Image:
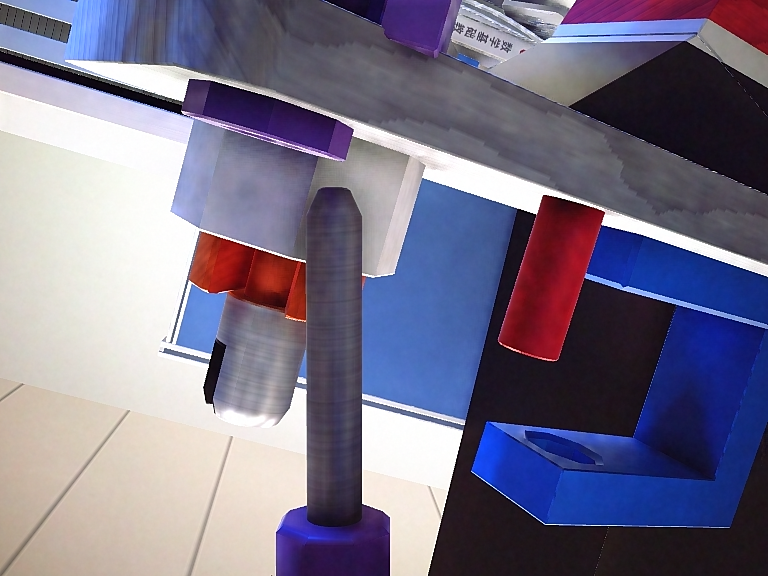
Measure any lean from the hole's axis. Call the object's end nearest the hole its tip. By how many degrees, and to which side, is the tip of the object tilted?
15.6° to the left
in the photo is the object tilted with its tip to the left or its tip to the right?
left
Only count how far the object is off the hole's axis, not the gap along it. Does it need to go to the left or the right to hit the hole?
left
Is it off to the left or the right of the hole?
right
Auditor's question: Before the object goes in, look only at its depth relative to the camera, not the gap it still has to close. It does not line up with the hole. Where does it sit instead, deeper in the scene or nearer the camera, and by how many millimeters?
Deeper in the scene, 4.4 mm
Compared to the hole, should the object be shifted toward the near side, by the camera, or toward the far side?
Toward the near side, 4.4 mm.
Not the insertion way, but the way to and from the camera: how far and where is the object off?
4.4 mm too far from the camera
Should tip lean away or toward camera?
toward
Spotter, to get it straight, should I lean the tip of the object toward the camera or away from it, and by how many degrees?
Toward the camera, 5.1°
